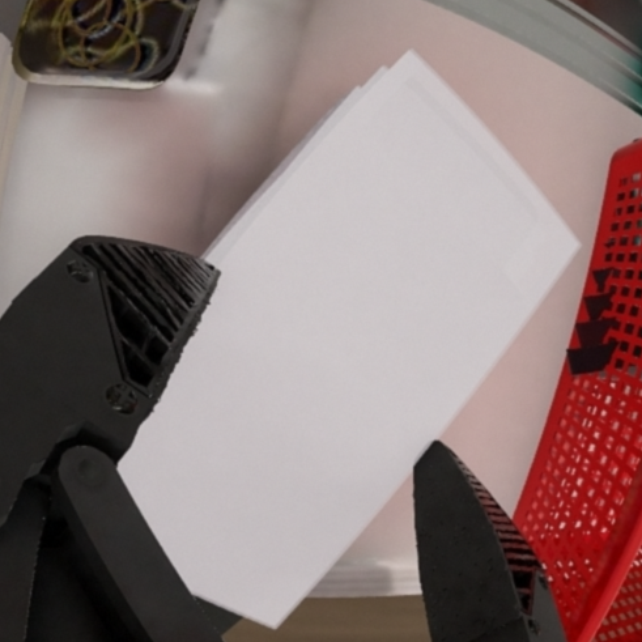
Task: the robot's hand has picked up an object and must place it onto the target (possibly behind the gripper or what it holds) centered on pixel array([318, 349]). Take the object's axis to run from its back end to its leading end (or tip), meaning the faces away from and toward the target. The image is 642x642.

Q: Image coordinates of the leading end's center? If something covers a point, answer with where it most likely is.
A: (332, 368)

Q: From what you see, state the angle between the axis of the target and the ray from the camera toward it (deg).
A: 20

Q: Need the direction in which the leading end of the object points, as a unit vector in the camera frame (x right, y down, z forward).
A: [-0.31, -0.28, 0.91]

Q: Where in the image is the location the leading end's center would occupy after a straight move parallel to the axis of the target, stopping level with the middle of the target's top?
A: (316, 349)

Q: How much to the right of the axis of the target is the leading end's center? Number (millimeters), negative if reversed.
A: -1.0

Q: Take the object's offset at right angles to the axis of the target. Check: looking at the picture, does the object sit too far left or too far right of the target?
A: Too far left

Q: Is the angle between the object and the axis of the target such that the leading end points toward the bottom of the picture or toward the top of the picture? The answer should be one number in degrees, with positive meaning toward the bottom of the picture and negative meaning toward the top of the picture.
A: 1

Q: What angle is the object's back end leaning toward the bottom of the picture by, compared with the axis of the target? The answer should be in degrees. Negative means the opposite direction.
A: -1

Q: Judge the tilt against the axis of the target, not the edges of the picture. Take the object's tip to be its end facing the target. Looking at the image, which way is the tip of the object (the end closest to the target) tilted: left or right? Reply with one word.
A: left

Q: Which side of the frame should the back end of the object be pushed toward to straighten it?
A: Left

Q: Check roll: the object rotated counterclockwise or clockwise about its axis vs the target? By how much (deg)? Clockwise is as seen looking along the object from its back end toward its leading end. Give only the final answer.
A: 1° clockwise
